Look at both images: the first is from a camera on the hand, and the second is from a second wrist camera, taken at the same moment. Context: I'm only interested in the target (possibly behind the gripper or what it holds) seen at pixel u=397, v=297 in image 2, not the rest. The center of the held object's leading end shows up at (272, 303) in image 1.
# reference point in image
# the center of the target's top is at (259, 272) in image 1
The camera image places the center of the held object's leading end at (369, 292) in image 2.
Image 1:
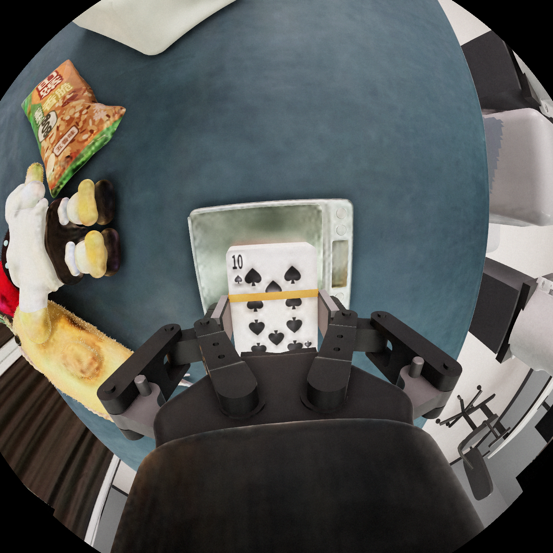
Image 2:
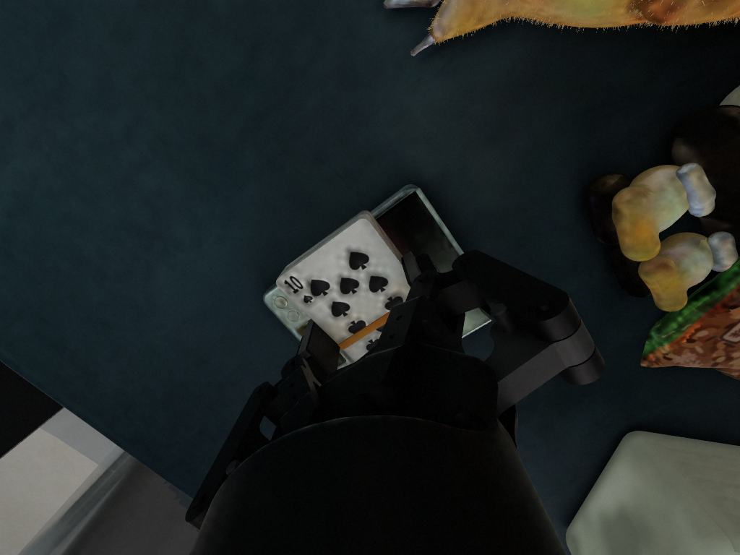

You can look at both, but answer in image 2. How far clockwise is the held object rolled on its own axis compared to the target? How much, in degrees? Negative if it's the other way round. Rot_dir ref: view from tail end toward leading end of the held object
1

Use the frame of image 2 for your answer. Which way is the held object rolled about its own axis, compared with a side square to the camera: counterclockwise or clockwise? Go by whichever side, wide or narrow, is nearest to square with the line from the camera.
counterclockwise

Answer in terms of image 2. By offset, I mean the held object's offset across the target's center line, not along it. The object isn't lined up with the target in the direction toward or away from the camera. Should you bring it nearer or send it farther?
Farther

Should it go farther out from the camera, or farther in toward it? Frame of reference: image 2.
Farther out from the camera, 10.8 mm.

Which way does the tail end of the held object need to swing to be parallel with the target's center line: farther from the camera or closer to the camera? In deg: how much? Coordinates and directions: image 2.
closer, 9°

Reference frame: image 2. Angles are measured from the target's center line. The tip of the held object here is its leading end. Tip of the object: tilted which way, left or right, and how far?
7° to the left

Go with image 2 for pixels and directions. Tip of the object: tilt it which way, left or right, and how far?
7° to the right

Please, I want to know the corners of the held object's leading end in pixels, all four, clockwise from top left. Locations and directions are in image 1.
(227, 246), (310, 241), (312, 352), (238, 357)

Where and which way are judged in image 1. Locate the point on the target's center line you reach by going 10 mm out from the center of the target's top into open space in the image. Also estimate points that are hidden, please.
(259, 277)

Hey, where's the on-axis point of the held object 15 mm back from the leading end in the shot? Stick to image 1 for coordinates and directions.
(272, 309)

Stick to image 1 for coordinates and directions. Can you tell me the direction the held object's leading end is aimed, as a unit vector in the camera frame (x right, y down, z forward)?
[-0.04, -0.16, 0.99]

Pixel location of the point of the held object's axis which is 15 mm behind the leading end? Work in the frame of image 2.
(371, 307)

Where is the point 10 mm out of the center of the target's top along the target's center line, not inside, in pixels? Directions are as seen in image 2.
(397, 304)

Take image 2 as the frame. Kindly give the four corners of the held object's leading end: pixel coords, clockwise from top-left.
(280, 269), (367, 206), (447, 313), (370, 359)

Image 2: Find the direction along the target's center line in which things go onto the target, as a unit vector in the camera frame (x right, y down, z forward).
[0.03, -0.35, 0.94]

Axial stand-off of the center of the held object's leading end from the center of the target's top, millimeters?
16.3 mm

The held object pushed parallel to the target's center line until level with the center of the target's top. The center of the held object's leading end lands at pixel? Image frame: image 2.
(370, 282)

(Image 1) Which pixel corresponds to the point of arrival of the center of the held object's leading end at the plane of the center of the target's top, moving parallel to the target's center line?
(271, 294)
